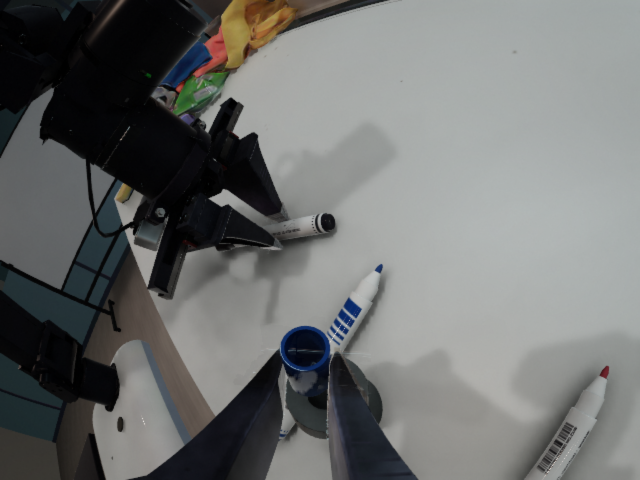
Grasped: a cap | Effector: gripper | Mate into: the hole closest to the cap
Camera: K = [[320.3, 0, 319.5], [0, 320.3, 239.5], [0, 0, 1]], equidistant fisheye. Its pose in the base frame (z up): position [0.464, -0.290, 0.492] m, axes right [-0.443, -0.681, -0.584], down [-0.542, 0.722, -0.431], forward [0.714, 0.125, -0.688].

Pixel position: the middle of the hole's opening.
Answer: (327, 391)
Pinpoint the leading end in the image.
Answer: (311, 378)
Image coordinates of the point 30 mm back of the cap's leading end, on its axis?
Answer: (307, 348)
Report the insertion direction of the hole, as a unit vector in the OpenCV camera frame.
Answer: [0.02, 0.67, 0.74]
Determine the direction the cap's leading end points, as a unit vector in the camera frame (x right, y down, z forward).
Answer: [0.02, 0.68, 0.74]
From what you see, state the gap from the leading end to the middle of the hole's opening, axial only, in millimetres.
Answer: 19.7 mm
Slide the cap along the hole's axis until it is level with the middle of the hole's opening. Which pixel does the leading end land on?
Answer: (313, 392)
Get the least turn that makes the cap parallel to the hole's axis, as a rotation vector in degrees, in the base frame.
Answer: [0, 0, 0]
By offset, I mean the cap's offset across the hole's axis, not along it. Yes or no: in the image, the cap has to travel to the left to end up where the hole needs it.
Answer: No
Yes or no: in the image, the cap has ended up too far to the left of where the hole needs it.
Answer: Yes
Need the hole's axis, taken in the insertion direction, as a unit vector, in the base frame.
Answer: [0.15, 0.57, -0.81]
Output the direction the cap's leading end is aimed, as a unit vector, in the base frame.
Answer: [0.15, 0.57, -0.81]
